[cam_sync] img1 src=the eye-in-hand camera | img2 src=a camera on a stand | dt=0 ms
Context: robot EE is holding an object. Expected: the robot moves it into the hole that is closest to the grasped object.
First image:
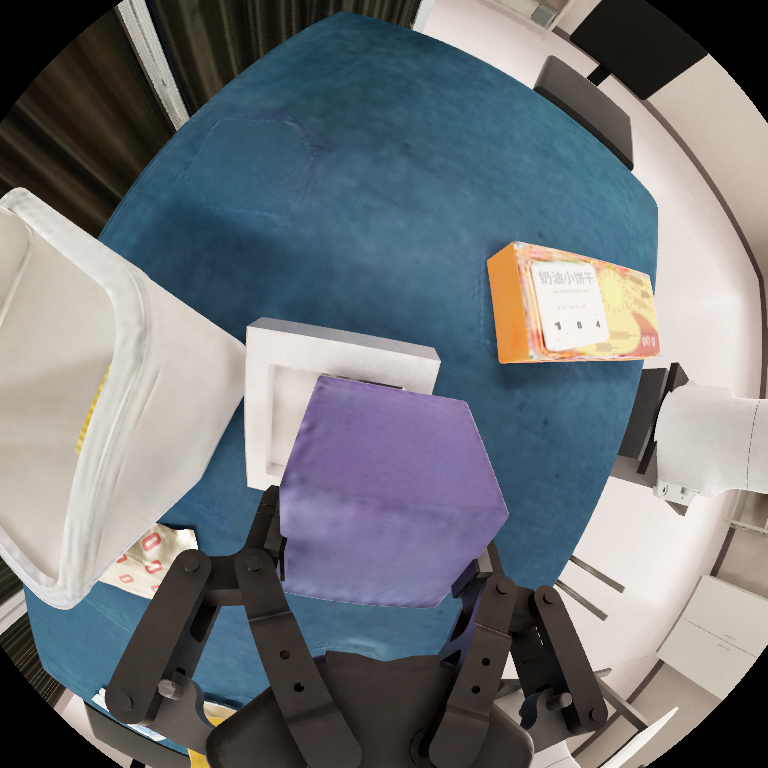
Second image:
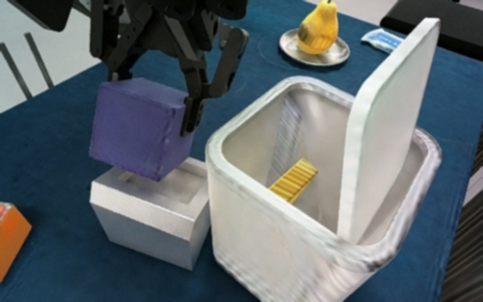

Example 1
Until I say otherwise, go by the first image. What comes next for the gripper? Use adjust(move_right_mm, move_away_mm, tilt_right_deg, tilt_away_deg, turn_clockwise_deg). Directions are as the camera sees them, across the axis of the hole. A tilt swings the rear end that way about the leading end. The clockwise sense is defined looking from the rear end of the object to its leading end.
adjust(-28.2, 5.2, 0, -4, -1)
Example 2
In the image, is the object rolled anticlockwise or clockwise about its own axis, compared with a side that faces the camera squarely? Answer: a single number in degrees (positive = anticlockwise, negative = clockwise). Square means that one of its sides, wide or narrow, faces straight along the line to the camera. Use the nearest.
-11
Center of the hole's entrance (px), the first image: (327, 436)
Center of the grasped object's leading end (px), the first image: (379, 447)
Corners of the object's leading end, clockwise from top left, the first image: (320, 372), (467, 400), (424, 501), (308, 483)
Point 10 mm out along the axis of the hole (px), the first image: (325, 446)
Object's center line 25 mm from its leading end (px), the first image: (379, 482)
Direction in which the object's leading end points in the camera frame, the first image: [0.00, -0.47, 0.88]
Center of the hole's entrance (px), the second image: (168, 174)
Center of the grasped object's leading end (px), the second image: (142, 158)
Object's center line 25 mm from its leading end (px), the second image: (147, 135)
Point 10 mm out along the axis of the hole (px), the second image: (170, 166)
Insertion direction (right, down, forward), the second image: [-0.28, 0.87, 0.40]
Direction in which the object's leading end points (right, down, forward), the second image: [-0.28, 0.90, 0.33]
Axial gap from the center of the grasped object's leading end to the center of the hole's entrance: 11.3 mm
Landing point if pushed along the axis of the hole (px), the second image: (141, 167)
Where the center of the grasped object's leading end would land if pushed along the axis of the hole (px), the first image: (379, 435)
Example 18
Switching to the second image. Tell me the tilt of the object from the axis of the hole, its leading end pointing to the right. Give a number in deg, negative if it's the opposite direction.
-1
